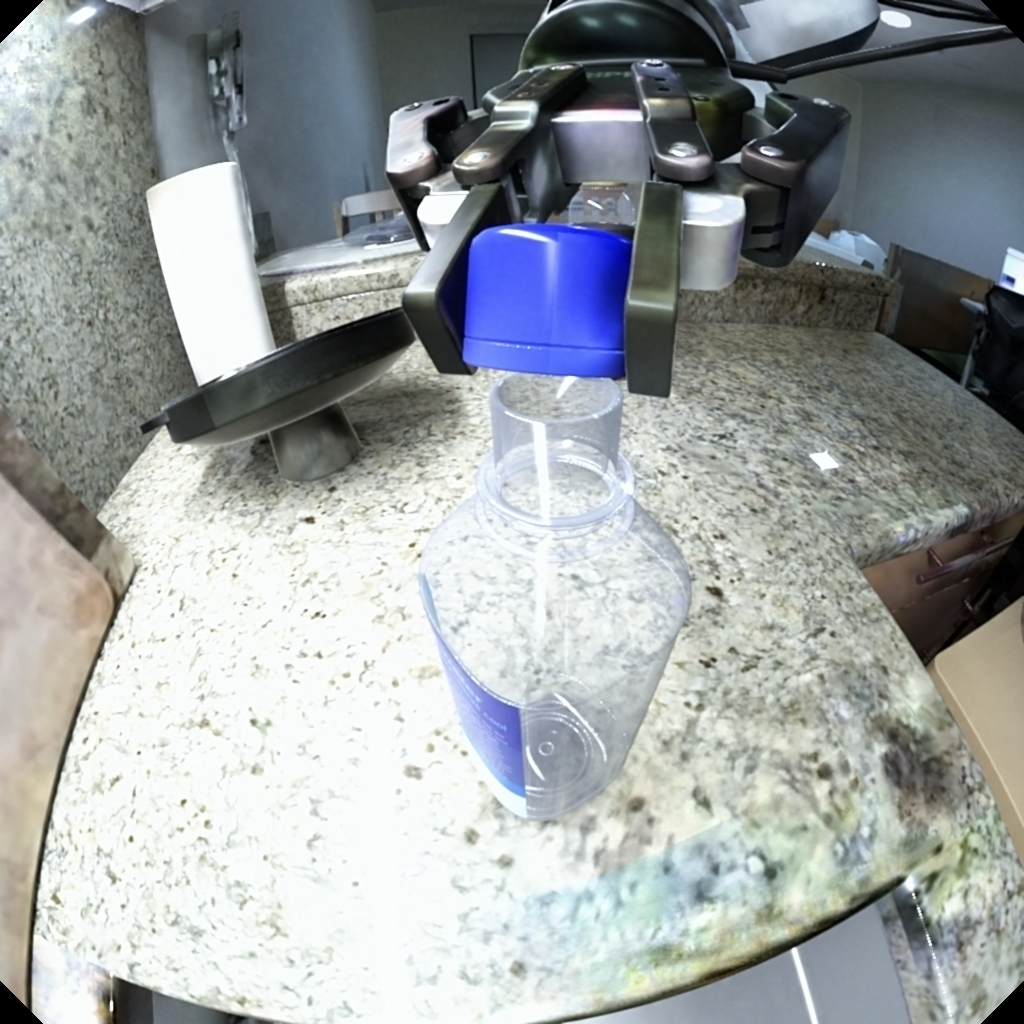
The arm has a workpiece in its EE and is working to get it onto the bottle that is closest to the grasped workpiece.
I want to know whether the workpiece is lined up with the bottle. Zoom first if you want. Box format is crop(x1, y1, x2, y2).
crop(420, 150, 710, 440)
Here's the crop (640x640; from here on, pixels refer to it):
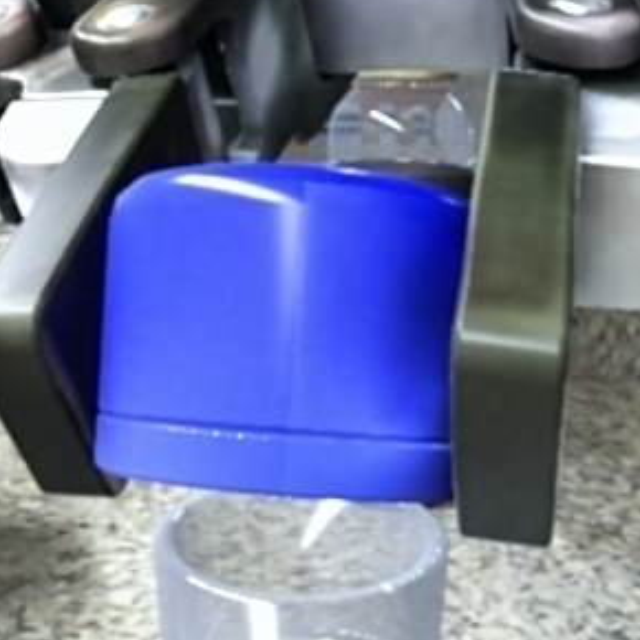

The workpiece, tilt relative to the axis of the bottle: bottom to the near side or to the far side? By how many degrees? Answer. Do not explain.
Near side, 17°

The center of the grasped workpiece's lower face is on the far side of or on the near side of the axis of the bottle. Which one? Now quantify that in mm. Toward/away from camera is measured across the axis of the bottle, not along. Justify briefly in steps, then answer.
Bottom at [286, 474], bottle at [300, 532]
Gap along the axis ≈ 6.0 mm
Pushed straight on, it lands at [286, 539]
Its miss has a component of 7.6 px to the near side
Scale that way ≈ 5.18 px/mm
Offset = 7.6 / 5.18 = 1.5 mm
Answer: Near side, 1.5 mm

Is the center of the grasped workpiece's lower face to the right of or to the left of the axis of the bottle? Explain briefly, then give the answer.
Bottom at [286, 474], bottle at [300, 532]
Gap along the axis ≈ 6.0 mm
Pushed straight on, it lands at [286, 539]
Its miss has a component of 14.0 px left
Scale that way ≈ 11.88 px/mm
Offset = 14.0 / 11.88 = 1.2 mm
Answer: Left

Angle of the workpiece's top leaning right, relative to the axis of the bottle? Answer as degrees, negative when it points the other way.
4
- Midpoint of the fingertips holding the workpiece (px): [260, 440]
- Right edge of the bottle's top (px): [449, 535]
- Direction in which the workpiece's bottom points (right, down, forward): [-0.05, 0.91, 0.41]
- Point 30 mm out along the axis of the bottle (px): [298, 177]
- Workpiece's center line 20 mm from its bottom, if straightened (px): [283, 231]
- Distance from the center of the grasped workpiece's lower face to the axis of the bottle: 1.9 mm
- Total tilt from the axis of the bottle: 17°
